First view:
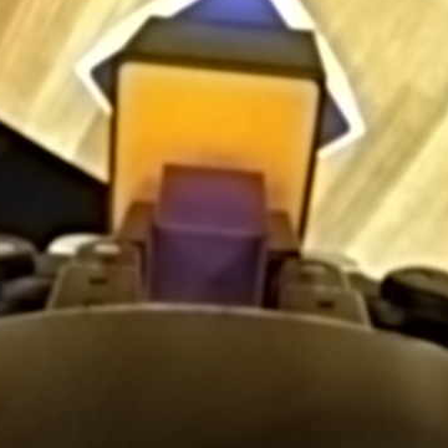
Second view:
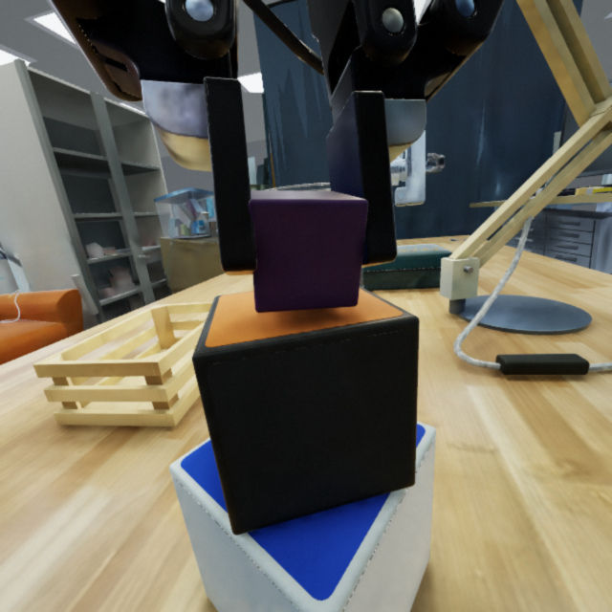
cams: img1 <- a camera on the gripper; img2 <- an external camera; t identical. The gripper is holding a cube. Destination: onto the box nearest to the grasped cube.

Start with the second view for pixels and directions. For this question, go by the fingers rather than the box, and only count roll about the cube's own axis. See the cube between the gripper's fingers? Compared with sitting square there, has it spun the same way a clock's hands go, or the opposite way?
It has spun the same way as a clock's hands, by 2°.
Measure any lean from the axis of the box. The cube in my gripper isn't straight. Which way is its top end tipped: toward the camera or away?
Toward the camera.
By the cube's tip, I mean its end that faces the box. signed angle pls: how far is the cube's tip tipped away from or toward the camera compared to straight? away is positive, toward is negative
+9°
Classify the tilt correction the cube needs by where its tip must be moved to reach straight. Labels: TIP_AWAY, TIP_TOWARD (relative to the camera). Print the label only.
TIP_TOWARD
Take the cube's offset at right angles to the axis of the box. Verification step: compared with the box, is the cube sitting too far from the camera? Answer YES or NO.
NO
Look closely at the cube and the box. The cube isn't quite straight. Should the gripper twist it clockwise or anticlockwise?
anticlockwise
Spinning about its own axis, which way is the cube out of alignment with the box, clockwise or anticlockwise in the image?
It's out clockwise.
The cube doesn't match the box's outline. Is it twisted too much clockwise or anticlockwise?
clockwise
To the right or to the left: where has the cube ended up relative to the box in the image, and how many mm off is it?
To the right, 2 mm
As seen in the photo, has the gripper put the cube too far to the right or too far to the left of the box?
It has put it too far to the right.
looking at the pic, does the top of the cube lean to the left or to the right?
right
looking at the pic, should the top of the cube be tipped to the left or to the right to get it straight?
left
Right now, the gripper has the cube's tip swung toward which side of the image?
Left
